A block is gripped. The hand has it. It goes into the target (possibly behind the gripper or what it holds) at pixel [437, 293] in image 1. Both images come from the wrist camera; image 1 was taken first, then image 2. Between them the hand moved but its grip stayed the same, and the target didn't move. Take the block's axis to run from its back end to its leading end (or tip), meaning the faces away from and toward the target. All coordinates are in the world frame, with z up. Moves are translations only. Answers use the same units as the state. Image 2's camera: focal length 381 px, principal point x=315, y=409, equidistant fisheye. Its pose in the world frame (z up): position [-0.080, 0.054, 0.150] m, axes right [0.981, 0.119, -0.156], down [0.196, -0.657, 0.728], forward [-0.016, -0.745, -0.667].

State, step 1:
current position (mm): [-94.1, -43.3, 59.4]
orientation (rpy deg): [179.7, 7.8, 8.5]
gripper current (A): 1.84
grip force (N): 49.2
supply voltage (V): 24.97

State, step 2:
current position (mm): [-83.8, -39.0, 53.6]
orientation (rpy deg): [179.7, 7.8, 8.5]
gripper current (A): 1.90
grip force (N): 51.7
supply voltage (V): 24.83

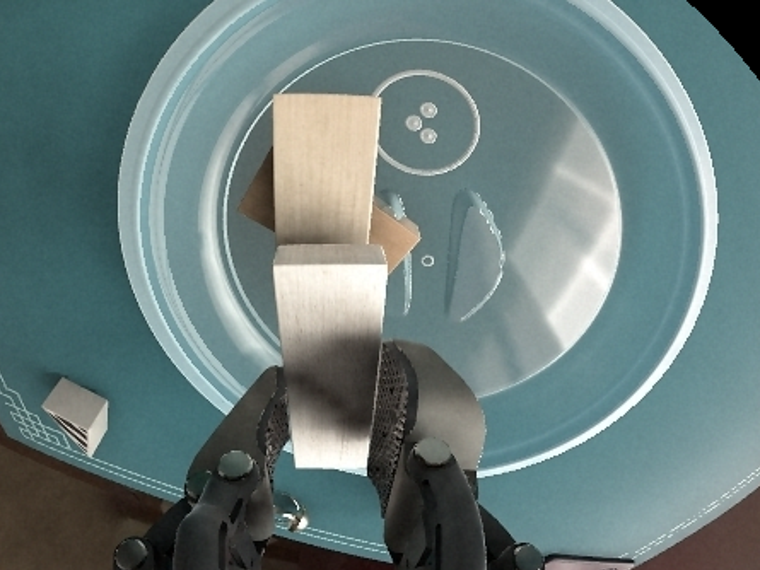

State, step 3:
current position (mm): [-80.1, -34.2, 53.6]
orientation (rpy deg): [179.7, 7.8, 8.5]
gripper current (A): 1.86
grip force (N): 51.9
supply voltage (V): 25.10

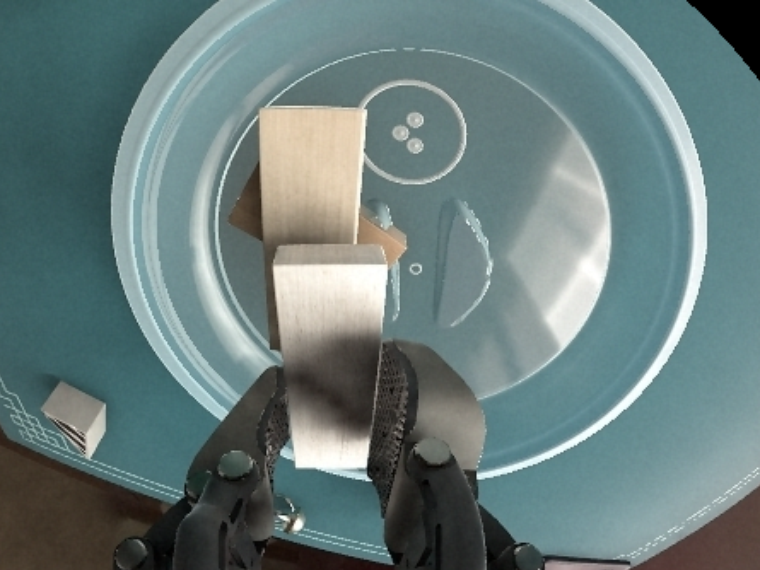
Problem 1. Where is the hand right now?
[-80.1, -34.2, 53.6]

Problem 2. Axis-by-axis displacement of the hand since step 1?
[14.0, 9.1, -5.8]

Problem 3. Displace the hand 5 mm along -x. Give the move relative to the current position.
[-5.0, 0.0, 0.0]

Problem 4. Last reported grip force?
51.9 N
